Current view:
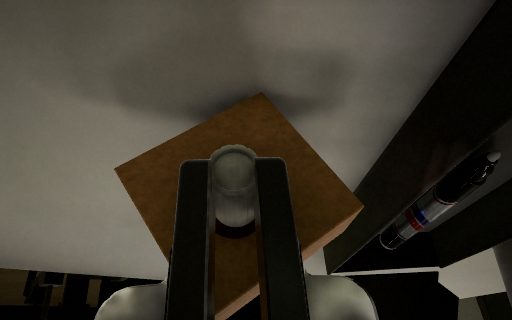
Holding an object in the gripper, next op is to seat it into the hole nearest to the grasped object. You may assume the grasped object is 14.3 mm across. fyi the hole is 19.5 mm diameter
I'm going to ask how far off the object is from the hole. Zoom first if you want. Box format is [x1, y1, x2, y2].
[160, 110, 320, 270]
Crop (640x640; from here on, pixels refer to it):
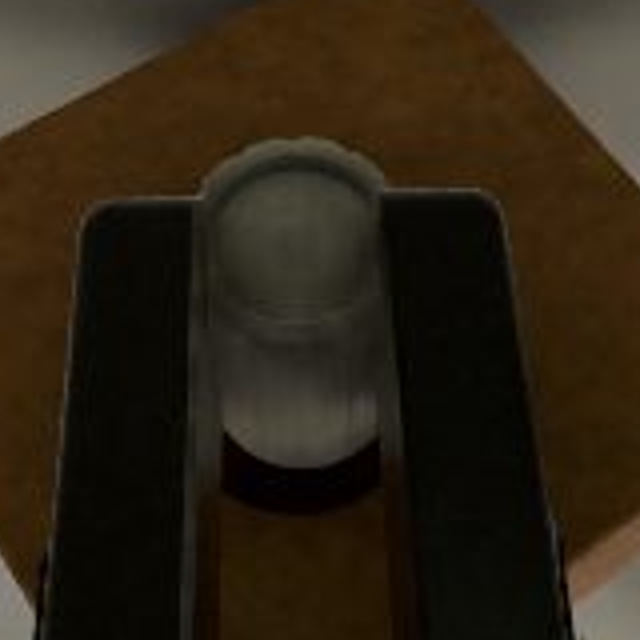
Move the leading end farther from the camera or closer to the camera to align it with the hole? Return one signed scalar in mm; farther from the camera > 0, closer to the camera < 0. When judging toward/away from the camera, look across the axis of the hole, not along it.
-0.2
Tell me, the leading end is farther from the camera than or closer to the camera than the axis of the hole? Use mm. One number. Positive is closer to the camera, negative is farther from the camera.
-0.2
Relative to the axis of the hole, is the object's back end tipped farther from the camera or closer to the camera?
Closer
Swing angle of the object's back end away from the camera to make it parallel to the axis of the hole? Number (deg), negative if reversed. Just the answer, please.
6
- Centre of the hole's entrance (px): (297, 391)
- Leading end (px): (303, 376)
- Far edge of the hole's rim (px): (296, 279)
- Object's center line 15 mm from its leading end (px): (300, 311)
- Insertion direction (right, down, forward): [-0.05, 0.49, 0.87]
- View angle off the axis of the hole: 22°
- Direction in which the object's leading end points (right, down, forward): [-0.04, 0.40, 0.91]
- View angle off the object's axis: 17°
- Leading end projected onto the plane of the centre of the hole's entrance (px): (303, 389)
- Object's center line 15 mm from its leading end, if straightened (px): (303, 289)
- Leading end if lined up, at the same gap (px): (297, 378)
